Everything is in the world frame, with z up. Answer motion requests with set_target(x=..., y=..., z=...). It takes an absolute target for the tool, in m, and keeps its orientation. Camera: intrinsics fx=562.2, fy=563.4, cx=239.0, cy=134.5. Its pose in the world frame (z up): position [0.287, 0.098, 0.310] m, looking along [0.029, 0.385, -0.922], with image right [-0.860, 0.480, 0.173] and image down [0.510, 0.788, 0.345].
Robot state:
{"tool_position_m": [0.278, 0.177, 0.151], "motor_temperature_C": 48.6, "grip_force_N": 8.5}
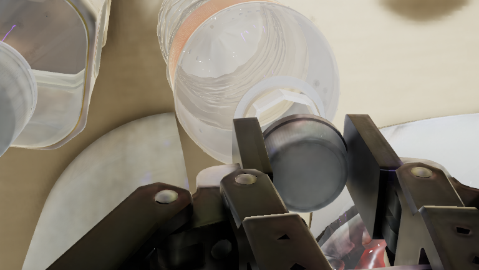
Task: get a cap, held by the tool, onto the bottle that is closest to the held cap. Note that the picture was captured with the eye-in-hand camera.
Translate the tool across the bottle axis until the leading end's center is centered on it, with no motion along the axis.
set_target(x=0.277, y=0.169, z=0.151)
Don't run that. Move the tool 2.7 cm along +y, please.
set_target(x=0.278, y=0.204, z=0.151)
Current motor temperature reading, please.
48.6 C
